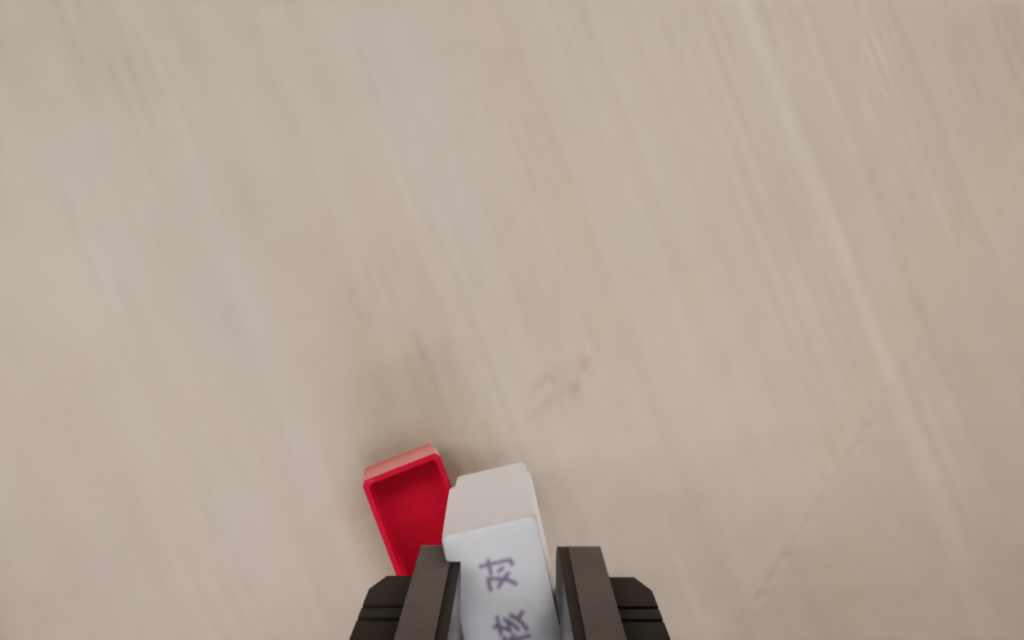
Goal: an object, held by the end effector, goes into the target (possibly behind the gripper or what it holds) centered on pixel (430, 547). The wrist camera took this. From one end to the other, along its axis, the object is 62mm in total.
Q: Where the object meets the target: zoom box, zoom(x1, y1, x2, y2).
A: zoom(270, 190, 720, 640)
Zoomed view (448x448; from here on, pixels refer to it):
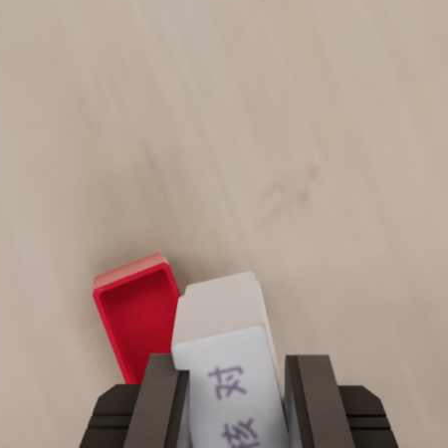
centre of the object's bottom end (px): (237, 356)
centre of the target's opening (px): (159, 356)
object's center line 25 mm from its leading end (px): (238, 384)
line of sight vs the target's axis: 12.5°
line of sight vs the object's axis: 11.8°

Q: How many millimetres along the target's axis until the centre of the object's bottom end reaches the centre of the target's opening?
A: Can't tell exactly when looking along the axis: roughly 0 to 17 mm. A side view would help.
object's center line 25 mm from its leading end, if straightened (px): (255, 385)
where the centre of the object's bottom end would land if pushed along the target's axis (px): (234, 353)

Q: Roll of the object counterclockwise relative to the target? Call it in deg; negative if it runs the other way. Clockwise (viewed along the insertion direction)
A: -7.8

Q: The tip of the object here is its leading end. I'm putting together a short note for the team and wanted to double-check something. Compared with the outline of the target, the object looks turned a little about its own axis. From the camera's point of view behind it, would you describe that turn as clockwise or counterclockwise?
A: Clockwise

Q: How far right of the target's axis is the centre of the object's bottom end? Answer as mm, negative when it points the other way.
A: +16.3

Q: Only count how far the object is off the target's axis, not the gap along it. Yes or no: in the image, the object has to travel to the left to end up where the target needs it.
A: Yes

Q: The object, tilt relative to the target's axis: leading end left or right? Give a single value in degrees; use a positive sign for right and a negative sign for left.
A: +7.2

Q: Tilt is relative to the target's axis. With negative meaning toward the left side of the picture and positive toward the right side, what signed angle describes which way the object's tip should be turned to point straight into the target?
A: -7.2°

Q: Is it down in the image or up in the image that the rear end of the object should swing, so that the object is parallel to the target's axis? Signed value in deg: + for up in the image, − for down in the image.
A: -0.3
